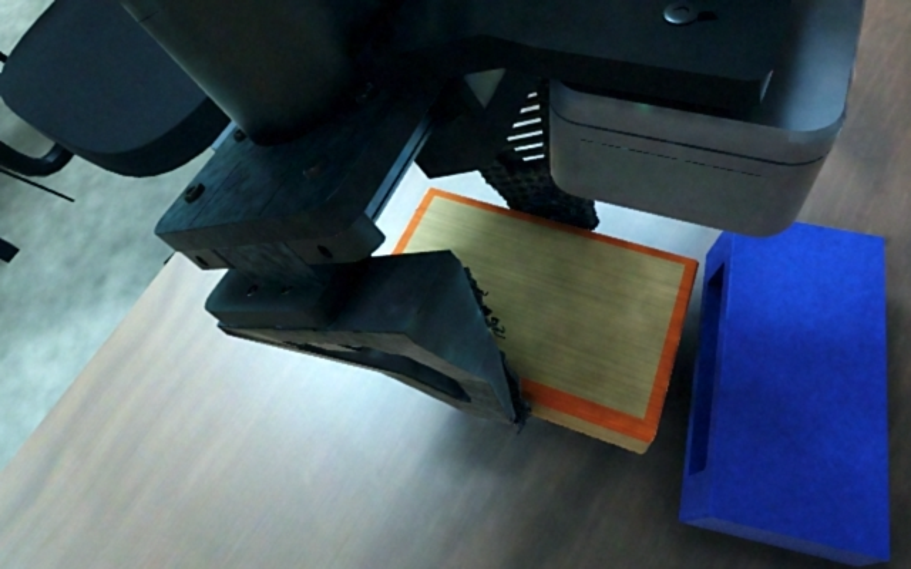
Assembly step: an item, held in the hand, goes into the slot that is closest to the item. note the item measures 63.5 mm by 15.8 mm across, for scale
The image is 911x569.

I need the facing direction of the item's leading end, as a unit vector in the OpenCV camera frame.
[0.92, 0.29, -0.26]
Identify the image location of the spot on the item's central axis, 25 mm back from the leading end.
[593, 327]
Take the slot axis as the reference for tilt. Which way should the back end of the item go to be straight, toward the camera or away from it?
Toward the camera, by 6.6°.
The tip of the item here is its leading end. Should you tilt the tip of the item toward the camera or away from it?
away
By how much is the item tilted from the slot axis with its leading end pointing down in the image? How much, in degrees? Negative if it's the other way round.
+5.9
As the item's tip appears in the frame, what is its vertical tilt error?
Tip tilted down
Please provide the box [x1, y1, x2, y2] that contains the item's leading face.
[644, 258, 700, 456]
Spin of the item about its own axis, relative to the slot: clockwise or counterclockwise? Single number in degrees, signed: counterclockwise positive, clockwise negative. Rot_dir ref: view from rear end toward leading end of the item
+9.6
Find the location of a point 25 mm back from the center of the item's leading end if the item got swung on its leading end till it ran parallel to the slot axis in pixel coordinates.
[591, 335]
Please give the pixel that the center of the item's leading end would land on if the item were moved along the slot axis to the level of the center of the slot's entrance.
[709, 360]
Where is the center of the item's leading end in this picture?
[673, 353]
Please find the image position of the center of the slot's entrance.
[706, 365]
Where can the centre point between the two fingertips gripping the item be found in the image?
[538, 313]
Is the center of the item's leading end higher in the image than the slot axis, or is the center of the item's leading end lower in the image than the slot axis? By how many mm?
1.7 mm higher
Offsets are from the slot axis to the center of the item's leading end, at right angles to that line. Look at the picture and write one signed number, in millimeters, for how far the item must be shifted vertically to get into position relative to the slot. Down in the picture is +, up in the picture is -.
+1.7 mm
